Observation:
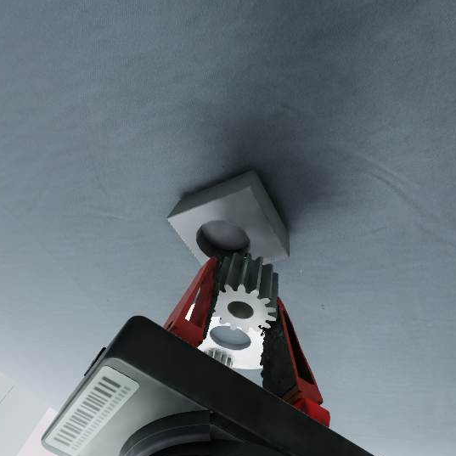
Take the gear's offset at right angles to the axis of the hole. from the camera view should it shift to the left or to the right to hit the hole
to the left
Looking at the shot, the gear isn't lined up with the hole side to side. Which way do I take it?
Left
